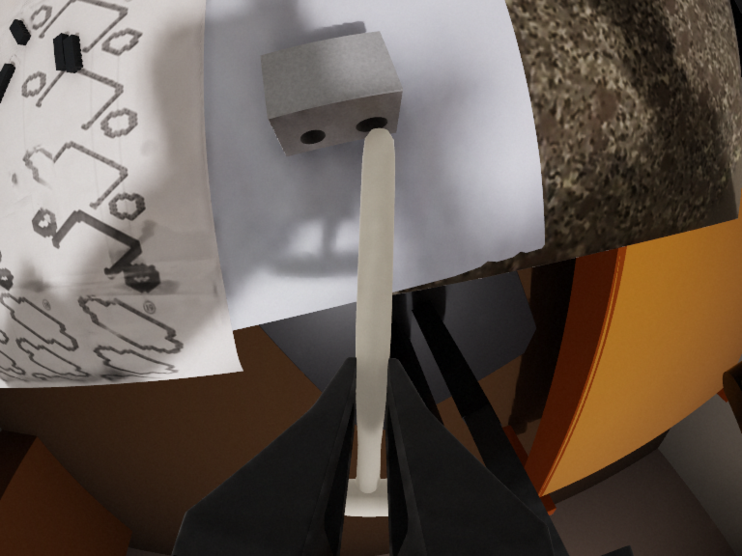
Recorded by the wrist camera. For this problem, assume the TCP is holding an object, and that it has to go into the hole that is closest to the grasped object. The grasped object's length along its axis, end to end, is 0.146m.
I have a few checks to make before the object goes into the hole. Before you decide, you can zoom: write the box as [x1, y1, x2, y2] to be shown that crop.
[310, 100, 450, 240]
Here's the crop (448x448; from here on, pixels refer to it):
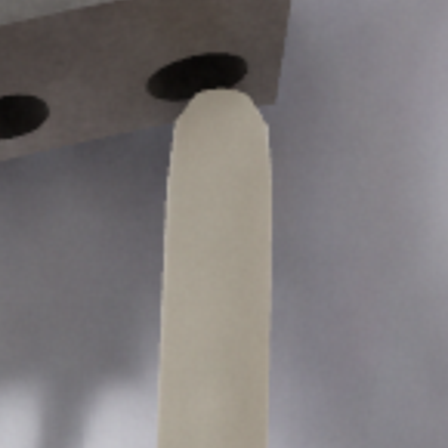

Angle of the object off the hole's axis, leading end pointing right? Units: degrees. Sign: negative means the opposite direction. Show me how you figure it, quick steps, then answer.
Leading end at (222, 99)
30 mm back along its center line: (215, 325)
If it were straight, that would be at (286, 319)
The difference has a component of 69.0 px left
At about 8.87 px/mm, that's 69.0 / 8.87 = 7.8 mm
Its tail end leans asin(7.8 / 30) = 15° that way, so its leading end points right
Answer: 15

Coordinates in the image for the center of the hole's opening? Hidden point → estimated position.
(197, 77)

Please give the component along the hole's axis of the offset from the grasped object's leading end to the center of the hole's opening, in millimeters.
3.5 mm

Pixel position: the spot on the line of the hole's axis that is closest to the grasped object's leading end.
(204, 100)

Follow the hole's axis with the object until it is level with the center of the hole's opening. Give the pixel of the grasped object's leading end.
(215, 76)

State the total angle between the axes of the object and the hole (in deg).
15 degrees
